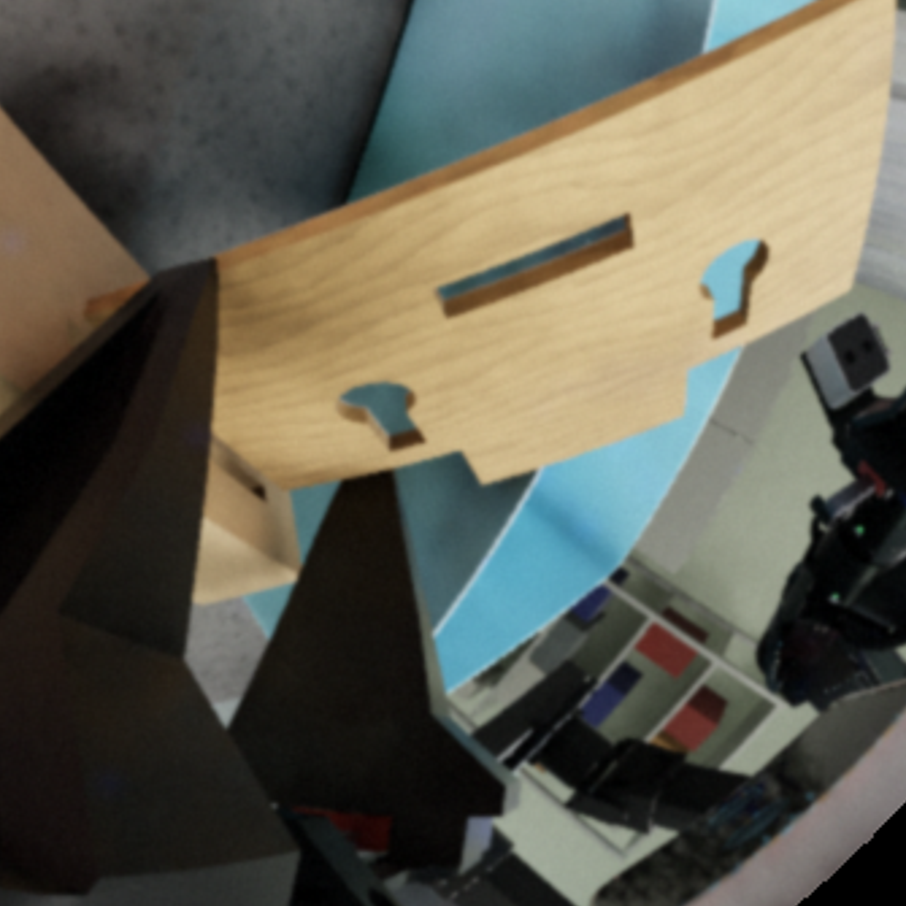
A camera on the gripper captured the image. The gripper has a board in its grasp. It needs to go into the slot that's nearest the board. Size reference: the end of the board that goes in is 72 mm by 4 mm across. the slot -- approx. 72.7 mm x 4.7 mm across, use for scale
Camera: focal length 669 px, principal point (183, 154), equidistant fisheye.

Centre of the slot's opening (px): (184, 430)
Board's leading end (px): (201, 414)
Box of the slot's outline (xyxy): [65, 317, 266, 503]
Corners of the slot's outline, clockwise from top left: (67, 317), (264, 485), (266, 503), (65, 340)
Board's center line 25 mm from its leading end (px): (322, 384)
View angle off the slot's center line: 66°
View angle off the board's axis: 61°
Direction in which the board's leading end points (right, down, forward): [-0.84, 0.37, 0.40]
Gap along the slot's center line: 3.9 mm
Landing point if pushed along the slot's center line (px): (183, 420)

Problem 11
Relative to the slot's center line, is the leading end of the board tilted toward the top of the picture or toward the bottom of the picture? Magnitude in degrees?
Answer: 7° up

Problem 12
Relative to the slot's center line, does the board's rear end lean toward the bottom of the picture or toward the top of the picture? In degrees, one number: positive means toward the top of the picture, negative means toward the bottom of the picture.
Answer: -7

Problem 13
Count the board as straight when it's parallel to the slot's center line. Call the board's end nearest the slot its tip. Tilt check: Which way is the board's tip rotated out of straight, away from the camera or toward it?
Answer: The tip is rotated 7° away from the camera.

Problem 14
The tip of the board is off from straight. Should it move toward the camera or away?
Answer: toward
